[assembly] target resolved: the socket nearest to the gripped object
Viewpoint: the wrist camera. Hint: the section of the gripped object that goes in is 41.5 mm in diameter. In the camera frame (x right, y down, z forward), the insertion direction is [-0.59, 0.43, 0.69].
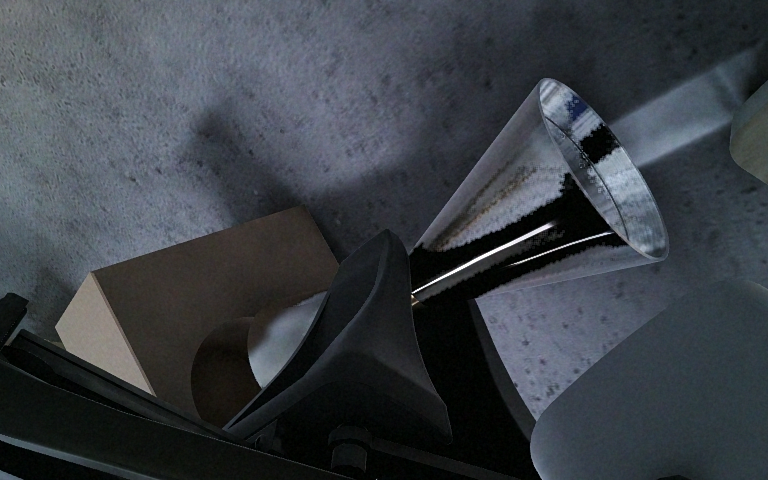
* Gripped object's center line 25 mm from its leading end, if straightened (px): (343, 331)
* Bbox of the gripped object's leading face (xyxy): [247, 299, 351, 419]
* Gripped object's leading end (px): (302, 356)
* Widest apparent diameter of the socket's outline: 139 px
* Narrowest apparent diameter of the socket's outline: 125 px
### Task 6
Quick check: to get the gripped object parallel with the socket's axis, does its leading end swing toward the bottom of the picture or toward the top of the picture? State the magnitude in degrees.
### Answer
Up, 1 degree
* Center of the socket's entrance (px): (258, 382)
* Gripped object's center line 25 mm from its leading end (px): (350, 326)
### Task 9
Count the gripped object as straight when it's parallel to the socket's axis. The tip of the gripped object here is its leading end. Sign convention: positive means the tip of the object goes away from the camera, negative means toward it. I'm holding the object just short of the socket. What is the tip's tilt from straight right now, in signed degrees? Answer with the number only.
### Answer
-8
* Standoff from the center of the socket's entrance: 5.2 mm
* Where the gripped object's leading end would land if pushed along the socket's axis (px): (294, 361)
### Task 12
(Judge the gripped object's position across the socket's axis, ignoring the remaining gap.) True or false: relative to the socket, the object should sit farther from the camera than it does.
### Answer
False
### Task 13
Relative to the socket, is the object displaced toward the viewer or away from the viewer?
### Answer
Away from the viewer
